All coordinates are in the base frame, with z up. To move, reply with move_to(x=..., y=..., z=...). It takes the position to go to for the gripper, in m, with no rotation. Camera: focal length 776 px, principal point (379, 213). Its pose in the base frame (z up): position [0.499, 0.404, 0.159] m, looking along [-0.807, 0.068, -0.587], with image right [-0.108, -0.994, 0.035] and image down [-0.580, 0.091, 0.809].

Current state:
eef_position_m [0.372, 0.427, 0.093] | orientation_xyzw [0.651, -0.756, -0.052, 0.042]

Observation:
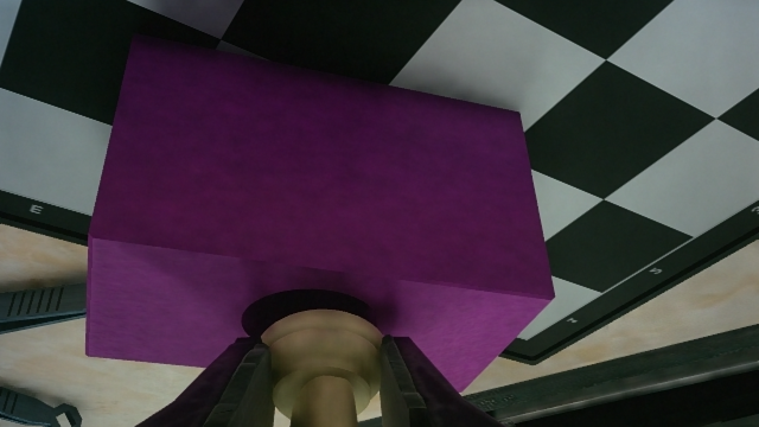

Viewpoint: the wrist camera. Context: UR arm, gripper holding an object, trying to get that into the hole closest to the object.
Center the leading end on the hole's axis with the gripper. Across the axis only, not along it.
move_to(x=0.374, y=0.429, z=0.093)
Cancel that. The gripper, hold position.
move_to(x=0.372, y=0.427, z=0.093)
